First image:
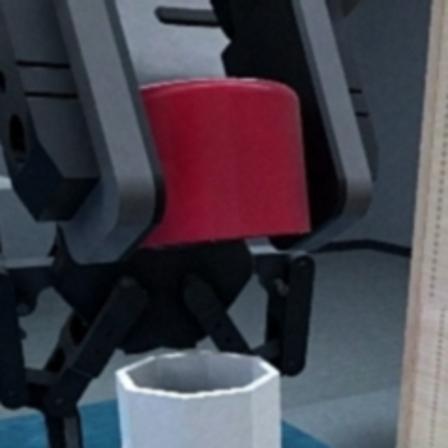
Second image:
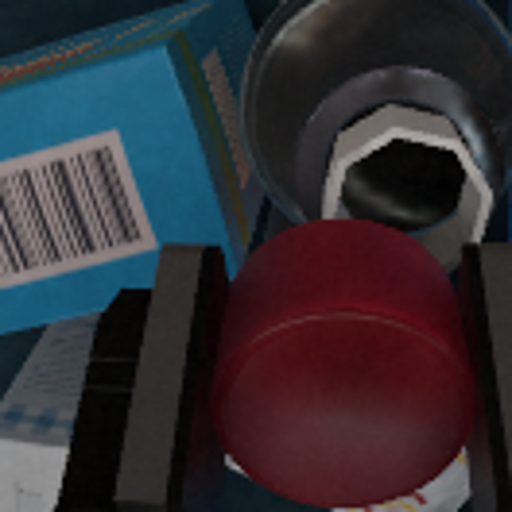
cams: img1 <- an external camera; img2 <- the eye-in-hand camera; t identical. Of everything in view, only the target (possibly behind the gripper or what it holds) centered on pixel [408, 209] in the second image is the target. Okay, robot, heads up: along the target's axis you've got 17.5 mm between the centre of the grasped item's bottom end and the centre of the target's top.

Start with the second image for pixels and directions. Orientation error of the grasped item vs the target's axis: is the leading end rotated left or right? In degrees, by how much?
right, 1 degree

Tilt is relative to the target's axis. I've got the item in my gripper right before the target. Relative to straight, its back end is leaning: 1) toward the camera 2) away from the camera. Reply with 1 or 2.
2

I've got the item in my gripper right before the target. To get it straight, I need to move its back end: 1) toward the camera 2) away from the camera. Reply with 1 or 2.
1

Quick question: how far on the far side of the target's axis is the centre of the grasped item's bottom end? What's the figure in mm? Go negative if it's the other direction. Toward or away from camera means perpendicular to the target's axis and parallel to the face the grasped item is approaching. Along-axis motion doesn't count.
8.7

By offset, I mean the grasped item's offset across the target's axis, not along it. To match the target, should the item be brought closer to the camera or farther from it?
Closer
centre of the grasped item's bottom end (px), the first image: [216, 240]
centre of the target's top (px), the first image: [197, 372]
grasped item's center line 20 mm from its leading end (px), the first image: [200, 103]
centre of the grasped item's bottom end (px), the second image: [342, 320]
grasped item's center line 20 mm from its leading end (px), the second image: [343, 414]
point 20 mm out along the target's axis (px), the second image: [419, 255]
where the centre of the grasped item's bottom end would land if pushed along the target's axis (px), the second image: [341, 274]
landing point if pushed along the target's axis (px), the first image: [221, 348]

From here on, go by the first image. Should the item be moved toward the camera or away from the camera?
toward the camera

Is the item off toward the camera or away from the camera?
away from the camera
